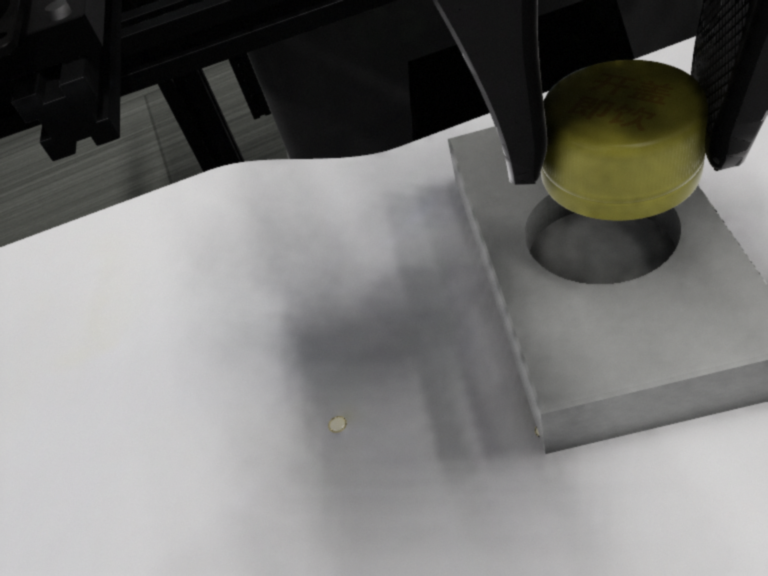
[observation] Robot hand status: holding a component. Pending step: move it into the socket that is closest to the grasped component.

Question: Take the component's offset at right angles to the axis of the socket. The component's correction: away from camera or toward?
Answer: Away from the camera.
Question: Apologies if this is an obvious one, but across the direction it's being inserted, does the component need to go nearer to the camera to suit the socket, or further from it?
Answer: further
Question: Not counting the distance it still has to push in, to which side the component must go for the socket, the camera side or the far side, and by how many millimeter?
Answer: To the far side, 5 mm.
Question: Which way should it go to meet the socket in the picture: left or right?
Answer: Left
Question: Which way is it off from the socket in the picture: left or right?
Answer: Right
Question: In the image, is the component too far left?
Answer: No
